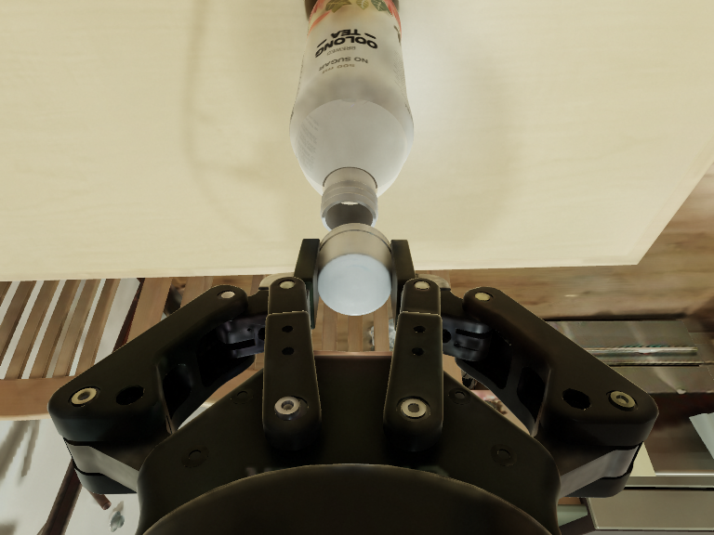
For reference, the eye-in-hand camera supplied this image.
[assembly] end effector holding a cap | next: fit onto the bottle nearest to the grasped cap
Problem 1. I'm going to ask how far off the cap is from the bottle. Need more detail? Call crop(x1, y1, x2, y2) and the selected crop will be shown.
crop(280, 170, 450, 340)
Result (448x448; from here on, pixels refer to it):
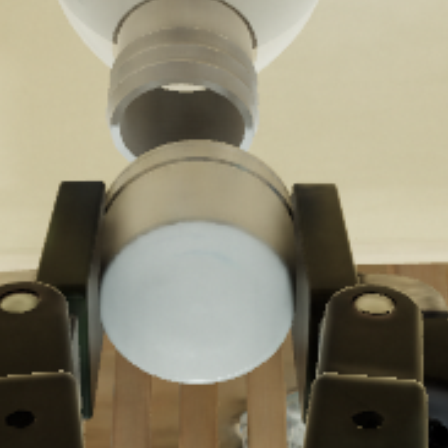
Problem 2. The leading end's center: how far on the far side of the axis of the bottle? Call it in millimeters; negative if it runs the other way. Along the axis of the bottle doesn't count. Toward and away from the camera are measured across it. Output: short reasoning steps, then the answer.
Leading end at (198, 229), bottle at (182, 130)
Gap along the axis ≈ 19.6 mm
Pushed straight on, it lands at (199, 143)
Its miss has a component of 12.4 px to the far side
Scale that way ≈ 4.01 px/mm
Offset = 12.4 / 4.01 = 3.1 mm
Final answer: +3.1
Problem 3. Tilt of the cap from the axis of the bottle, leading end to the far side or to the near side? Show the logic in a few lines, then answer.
If it were straight, the cap would be seen about 51° from end-on
It's seen about 29° from end-on
Its back end leans 51 - 29 = 22° to the near side, so its leading end points to the far side
Final answer: Far side
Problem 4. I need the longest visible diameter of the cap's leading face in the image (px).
199 px
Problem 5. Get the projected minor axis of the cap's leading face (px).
173 px
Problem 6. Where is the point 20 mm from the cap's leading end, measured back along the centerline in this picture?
(196, 295)
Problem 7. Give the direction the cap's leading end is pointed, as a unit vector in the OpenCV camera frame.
[0.01, -0.51, 0.86]
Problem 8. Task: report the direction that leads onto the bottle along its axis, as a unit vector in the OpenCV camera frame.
[0.01, -0.79, 0.62]
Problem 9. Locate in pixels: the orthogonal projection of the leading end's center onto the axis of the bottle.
(179, 217)
